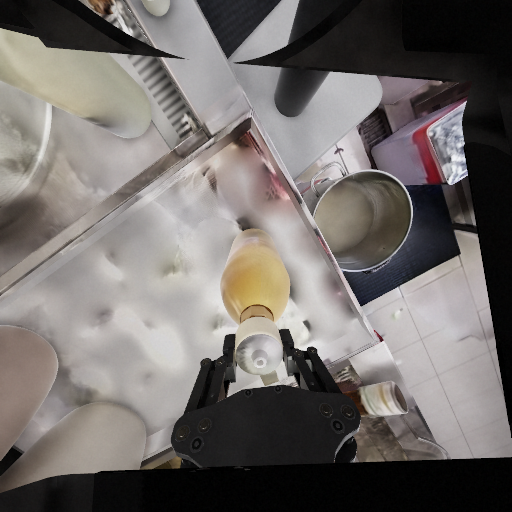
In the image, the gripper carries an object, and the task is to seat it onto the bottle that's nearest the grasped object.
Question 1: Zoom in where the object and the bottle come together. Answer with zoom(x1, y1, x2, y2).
zoom(220, 280, 320, 380)
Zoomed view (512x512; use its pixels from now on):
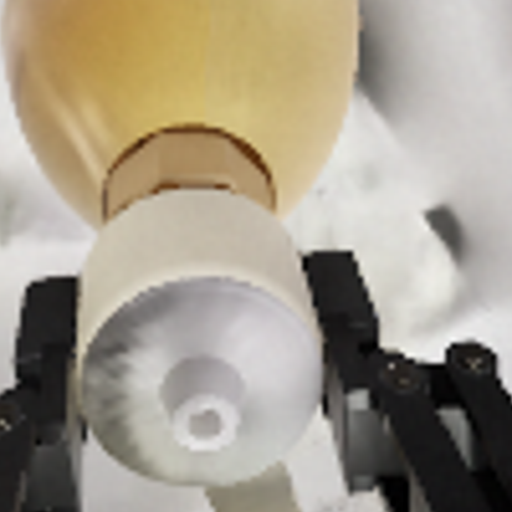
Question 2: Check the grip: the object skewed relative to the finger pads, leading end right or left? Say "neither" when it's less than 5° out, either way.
neither
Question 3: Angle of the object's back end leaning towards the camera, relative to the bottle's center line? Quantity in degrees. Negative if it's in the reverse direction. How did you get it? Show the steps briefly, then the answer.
If it were straight, the object would be seen about 39° from end-on
It's seen about 34° from end-on
Its back end leans 39 - 34 = 5° closer to the camera, so its leading end points farther from the camera
Answer: 5
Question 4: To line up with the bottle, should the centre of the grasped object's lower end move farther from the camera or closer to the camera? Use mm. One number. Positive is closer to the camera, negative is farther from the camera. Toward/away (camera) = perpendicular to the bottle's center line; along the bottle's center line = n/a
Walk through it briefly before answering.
Leading end at (192, 285), bottle at (190, 246)
Gap along the axis ≈ 12.5 mm
Pushed straight on, it lands at (189, 237)
Its miss has a component of 9.2 px closer to the camera
Scale that way ≈ 4.81 px/mm
Offset = 9.2 / 4.81 = 1.9 mm
Answer: -1.9
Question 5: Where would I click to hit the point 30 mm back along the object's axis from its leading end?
(204, 417)
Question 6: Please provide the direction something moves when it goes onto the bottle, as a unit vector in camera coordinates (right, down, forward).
[-0.04, -0.29, 0.96]
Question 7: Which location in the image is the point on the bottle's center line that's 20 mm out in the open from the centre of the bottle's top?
(196, 327)
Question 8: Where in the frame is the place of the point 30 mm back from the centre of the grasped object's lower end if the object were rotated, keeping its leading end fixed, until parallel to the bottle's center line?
(203, 433)
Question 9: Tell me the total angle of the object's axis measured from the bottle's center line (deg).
5°
